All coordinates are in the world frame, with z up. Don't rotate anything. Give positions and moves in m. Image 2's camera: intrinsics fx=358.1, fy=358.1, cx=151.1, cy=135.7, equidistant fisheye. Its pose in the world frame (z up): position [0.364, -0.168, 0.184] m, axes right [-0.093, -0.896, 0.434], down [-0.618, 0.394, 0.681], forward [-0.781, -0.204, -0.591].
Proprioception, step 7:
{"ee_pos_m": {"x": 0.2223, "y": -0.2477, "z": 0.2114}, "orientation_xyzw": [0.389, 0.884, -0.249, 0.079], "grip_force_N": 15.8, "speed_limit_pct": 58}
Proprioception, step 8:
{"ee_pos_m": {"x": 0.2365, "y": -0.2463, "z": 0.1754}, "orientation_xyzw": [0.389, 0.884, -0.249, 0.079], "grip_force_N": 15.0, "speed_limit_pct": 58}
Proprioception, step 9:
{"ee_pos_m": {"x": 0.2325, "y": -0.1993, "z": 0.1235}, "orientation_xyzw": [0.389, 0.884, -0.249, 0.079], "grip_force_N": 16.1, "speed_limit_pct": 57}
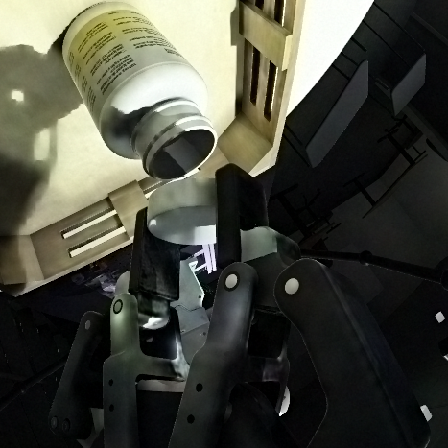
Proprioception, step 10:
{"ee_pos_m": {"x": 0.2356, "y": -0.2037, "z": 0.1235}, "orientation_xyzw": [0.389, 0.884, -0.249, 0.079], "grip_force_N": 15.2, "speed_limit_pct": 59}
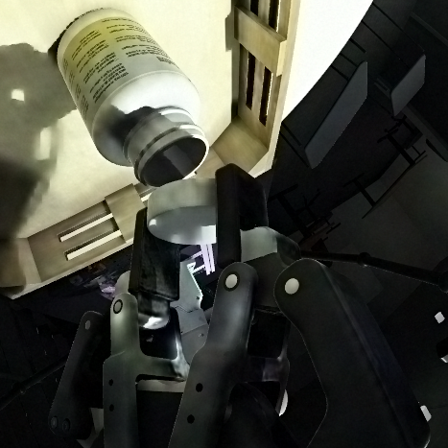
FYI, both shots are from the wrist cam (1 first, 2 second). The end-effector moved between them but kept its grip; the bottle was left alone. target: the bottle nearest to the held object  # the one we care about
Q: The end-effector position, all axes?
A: {"x": 0.2356, "y": -0.2037, "z": 0.1235}
